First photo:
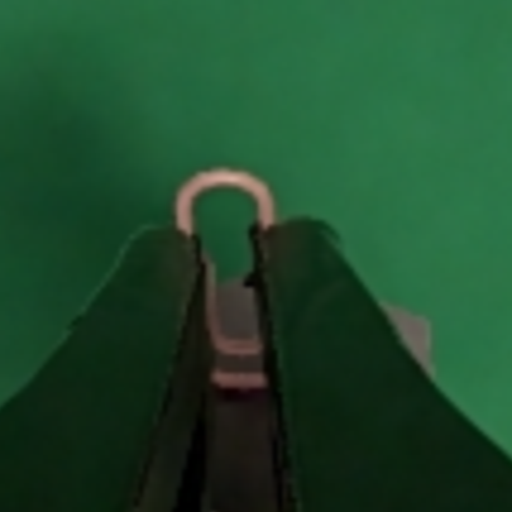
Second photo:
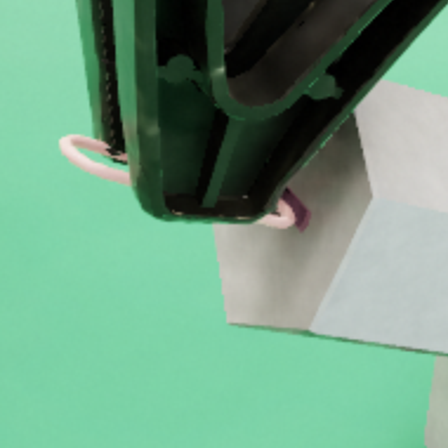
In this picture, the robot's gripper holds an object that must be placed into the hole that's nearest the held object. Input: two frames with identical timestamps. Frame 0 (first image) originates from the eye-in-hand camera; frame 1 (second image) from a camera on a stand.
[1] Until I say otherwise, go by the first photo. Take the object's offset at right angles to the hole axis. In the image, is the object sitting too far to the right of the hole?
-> No
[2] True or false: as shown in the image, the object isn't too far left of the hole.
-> False
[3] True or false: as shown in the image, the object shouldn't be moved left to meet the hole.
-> True
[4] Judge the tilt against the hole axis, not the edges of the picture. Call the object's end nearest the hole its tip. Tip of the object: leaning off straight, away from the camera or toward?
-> Away
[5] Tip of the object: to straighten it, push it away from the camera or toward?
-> Toward
